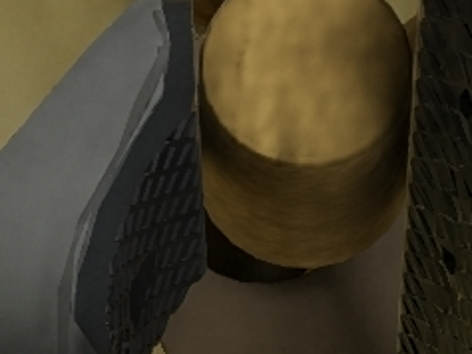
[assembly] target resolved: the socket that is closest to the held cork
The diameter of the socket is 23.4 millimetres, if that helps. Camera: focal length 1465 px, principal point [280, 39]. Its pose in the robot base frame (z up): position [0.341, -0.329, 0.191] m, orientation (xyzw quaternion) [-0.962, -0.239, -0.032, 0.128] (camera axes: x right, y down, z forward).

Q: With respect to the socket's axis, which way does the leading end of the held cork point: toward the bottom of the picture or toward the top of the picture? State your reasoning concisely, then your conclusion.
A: Leading end at [303, 160]
30 mm back along its center line: [305, 63]
If it were straight, that would be at [353, 106]
The difference has a component of 42.8 px toward the top of the picture
At about 11.76 px/mm, that's 42.8 / 11.76 = 3.6 mm
Its top leans asin(3.6 / 30) = 7° that way, so its leading end points toward the bottom of the picture
So: down
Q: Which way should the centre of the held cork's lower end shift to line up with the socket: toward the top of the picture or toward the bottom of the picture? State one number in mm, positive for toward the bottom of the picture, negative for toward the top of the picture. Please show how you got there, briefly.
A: Leading end at [303, 160], socket at [261, 178]
Gap along the axis ≈ 14.8 mm
Pushed straight in, it lands at [285, 180]
Its miss has a component of 2.3 px toward the bottom of the picture
Scale that way ≈ 8.84 px/mm
Offset = 2.3 / 8.84 = 0.3 mm
So: -0.3
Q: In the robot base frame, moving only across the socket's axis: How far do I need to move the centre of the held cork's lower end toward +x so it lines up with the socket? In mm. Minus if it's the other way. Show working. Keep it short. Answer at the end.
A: Move to the right ≈ -2.7 mm, along [0.89, 0.46, 0.00]
Move toward the bottom of the picture ≈ -0.3 mm, along [0.46, -0.89, 0.00]
x: -2.7 × 0.89 + -0.3 × 0.46 = -2.5 mm
So: -2.5
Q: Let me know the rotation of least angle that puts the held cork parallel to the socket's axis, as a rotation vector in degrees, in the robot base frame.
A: [3, 10, 0]
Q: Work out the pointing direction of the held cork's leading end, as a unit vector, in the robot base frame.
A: [0.17, -0.05, -0.98]
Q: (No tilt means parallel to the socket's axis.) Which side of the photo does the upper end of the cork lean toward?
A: The left.
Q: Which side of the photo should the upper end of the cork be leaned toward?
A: The right.
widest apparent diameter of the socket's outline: 210 px
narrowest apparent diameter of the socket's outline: 206 px
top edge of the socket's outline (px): [261, 75]
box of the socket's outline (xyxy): [156, 75, 364, 283]
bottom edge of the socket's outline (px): [261, 284]
